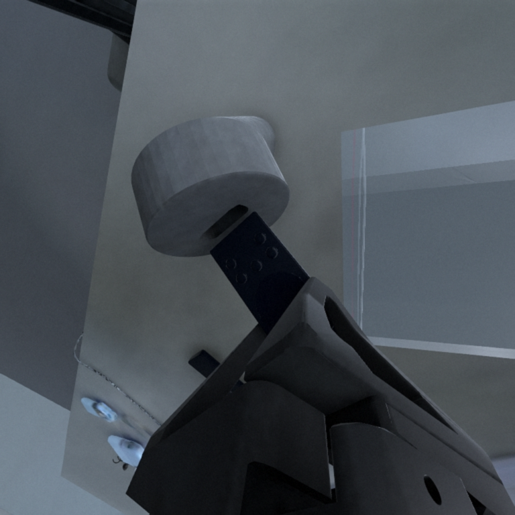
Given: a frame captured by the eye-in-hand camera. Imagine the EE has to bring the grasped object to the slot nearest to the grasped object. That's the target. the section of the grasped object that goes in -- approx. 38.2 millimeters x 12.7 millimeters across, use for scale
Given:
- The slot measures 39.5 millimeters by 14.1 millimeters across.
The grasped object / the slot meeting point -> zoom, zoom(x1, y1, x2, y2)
zoom(140, 170, 320, 350)
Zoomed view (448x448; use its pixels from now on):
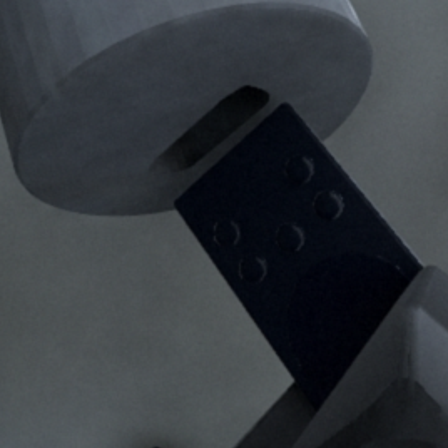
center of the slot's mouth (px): (207, 134)
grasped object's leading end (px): (233, 155)
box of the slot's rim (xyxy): [149, 84, 268, 173]
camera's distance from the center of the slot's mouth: 15.4 cm
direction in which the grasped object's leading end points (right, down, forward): [-0.58, -0.76, 0.28]
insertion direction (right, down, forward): [-0.37, -0.89, 0.29]
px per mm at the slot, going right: 4.0
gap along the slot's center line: 8 mm
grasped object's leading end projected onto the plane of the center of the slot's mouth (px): (222, 128)
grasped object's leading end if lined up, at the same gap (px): (218, 161)
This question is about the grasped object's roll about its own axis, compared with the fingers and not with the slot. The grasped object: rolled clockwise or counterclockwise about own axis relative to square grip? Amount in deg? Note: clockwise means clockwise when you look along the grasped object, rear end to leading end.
18 degrees clockwise
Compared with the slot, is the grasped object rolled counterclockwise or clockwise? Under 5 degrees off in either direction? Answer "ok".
clockwise
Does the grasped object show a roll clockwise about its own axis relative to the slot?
yes
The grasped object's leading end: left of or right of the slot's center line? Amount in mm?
4 mm right
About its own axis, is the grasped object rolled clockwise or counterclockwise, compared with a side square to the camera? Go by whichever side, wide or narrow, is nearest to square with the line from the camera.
counterclockwise
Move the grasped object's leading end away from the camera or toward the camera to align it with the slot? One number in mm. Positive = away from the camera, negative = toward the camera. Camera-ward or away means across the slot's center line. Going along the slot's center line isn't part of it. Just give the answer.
0
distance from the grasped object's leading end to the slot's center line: 4 mm
